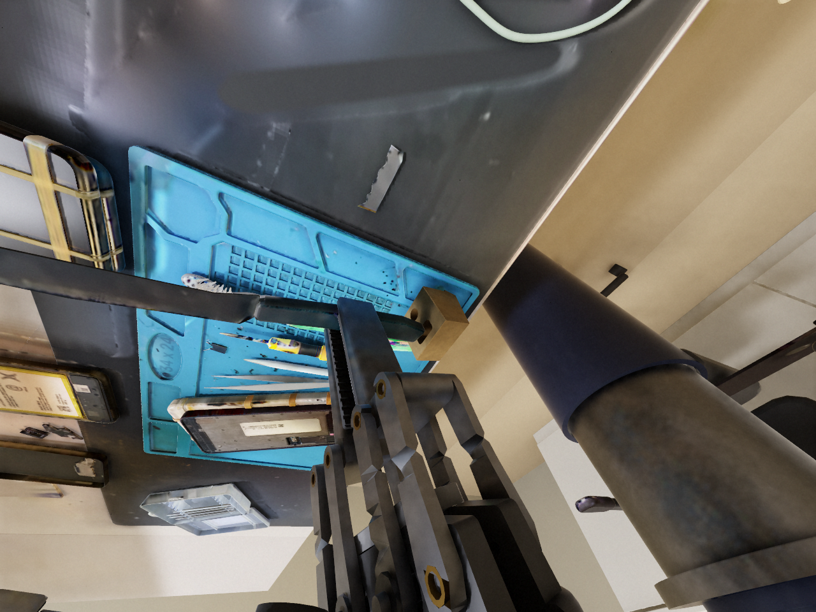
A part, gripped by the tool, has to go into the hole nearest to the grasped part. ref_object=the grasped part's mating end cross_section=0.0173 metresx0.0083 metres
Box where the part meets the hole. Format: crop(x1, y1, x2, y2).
crop(370, 280, 470, 380)
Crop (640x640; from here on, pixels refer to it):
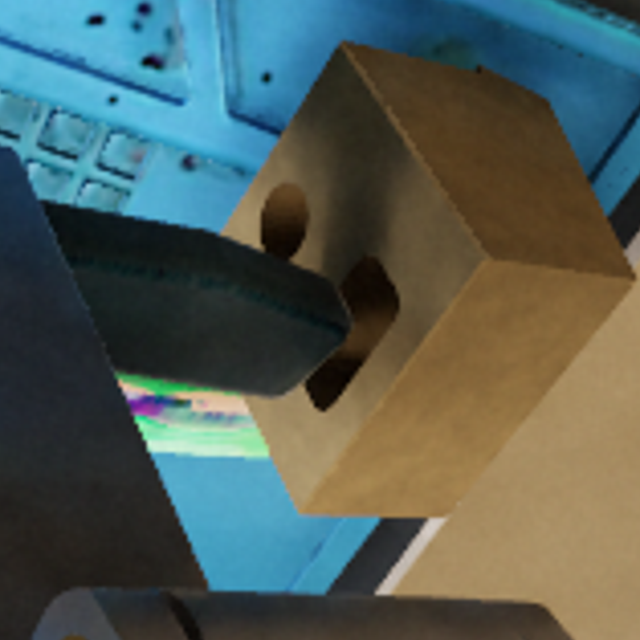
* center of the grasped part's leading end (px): (328, 333)
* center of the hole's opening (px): (345, 333)
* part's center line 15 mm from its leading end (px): (216, 314)
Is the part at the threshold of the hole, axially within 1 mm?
no
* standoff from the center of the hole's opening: 3.9 mm
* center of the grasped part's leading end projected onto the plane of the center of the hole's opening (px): (355, 335)
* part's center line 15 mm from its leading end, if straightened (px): (218, 321)
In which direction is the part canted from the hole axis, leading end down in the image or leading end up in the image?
down
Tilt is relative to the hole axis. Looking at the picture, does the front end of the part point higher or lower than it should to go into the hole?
lower
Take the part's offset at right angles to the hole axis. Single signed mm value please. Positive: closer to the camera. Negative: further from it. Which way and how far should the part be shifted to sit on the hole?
-1.9
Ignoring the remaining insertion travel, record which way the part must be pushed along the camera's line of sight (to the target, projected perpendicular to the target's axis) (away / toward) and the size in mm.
Away, 1.9 mm
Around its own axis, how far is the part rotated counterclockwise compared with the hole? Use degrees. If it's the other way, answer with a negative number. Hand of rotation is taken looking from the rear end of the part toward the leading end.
-2
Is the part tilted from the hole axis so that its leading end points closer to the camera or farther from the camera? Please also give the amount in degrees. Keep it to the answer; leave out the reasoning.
2° closer
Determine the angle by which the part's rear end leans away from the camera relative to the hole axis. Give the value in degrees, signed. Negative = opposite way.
+2
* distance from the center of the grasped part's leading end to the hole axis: 1.9 mm
